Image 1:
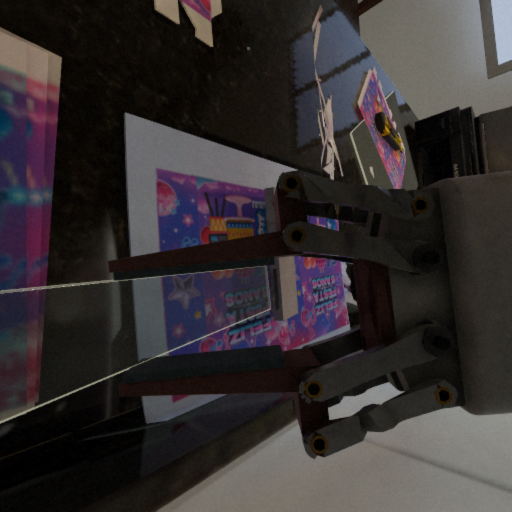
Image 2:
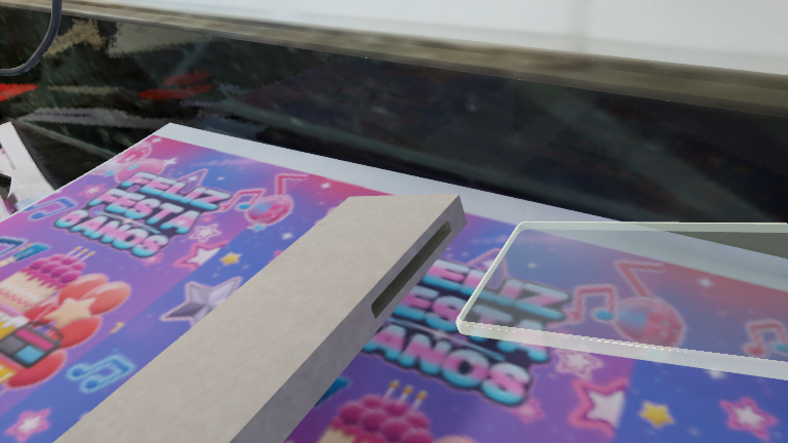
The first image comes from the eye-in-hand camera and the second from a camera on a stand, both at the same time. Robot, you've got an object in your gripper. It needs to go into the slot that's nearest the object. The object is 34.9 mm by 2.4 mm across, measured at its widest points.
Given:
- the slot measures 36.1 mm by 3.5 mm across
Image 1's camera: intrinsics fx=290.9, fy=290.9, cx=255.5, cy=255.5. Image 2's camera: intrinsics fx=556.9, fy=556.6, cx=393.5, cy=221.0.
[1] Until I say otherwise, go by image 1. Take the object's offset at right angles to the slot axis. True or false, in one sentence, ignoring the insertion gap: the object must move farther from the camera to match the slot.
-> True, it must move farther from the camera.

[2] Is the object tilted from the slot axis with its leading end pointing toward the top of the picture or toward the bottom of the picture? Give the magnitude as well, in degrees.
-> up, 0.6 deg

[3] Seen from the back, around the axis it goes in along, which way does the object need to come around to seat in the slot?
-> Clockwise

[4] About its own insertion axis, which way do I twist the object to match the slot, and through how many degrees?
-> Clockwise, through 1.7 degrees.

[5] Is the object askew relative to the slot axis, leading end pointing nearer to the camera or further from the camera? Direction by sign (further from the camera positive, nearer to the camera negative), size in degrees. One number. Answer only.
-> -0.8

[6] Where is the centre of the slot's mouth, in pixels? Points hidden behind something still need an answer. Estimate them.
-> (276, 289)

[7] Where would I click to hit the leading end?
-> (267, 286)

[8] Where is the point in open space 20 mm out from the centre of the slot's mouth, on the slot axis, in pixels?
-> (266, 292)

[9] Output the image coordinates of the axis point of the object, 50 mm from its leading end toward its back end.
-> (234, 295)

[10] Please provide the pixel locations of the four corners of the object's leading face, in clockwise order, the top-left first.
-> (264, 265), (266, 264), (271, 309), (268, 309)

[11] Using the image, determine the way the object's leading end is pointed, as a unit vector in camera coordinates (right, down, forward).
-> [0.46, -0.02, 0.89]

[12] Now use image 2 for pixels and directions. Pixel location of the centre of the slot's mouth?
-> (415, 264)

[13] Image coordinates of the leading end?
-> (489, 270)

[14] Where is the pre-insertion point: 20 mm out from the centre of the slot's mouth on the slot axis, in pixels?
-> (492, 269)

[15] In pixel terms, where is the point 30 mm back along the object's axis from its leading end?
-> (650, 281)

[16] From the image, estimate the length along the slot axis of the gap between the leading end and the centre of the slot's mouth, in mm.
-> 22 mm

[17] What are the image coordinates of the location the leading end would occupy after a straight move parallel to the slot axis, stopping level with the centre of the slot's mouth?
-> (402, 265)

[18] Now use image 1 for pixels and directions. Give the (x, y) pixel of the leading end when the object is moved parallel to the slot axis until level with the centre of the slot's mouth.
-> (278, 284)
